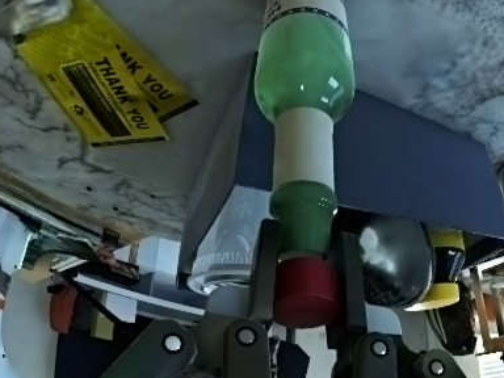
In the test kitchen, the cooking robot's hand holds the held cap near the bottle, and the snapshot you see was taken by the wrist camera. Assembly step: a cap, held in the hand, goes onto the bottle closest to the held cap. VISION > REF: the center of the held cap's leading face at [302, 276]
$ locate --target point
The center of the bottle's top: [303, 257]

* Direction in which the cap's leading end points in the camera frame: [-0.05, -0.60, 0.80]
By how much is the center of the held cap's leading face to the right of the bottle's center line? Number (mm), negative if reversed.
-0.3
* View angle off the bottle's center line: 71.9°
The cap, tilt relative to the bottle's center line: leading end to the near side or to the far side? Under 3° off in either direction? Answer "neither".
Far side
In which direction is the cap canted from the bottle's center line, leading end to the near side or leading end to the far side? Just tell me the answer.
Far side
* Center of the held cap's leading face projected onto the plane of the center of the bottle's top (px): [302, 258]
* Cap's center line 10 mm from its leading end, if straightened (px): [303, 305]
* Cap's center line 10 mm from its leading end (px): [303, 301]
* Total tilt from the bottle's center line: 19.9°
